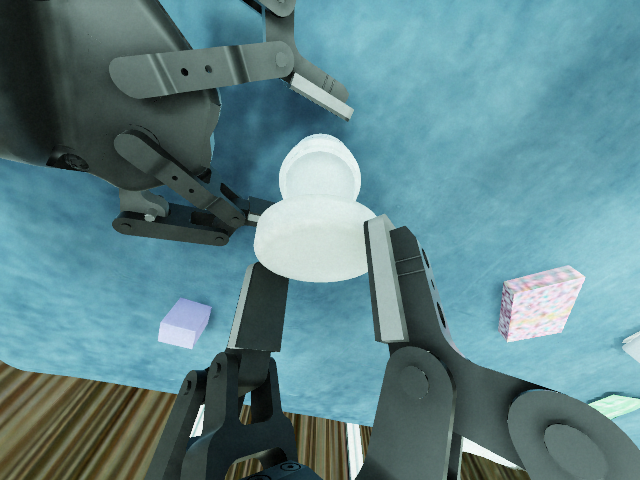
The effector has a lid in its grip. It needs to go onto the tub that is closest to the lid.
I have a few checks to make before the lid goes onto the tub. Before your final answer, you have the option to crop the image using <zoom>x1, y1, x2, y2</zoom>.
<zoom>210, 80, 450, 320</zoom>
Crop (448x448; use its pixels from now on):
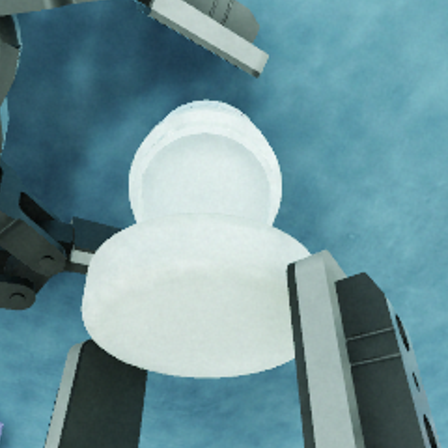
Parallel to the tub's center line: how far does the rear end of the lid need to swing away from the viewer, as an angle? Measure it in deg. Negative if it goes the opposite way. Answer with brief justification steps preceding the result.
Leading end at (203, 293)
10 mm back along its center line: (202, 329)
If it were straight, that would be at (202, 316)
The difference has a component of 14.9 px away from the viewer
At about 3.54 px/mm, that's 14.9 / 3.54 = 4.2 mm
Its rear end leans asin(4.2 / 10) = 25° that way, so its leading end points toward the viewer
So: -25
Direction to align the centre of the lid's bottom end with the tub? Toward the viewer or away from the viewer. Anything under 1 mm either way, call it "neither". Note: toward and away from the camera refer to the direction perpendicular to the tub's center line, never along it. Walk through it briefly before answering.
Leading end at (203, 293), tub at (204, 204)
Gap along the axis ≈ 32.9 mm
Pushed straight on, it lands at (205, 238)
Its miss has a component of 34.2 px away from the viewer
Scale that way ≈ 3.06 px/mm
Offset = 34.2 / 3.06 = 11.2 mm
So: Toward
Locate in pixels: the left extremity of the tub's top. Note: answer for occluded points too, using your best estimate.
(131, 201)
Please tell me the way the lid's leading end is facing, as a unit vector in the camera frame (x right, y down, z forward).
[0.02, -0.84, 0.54]
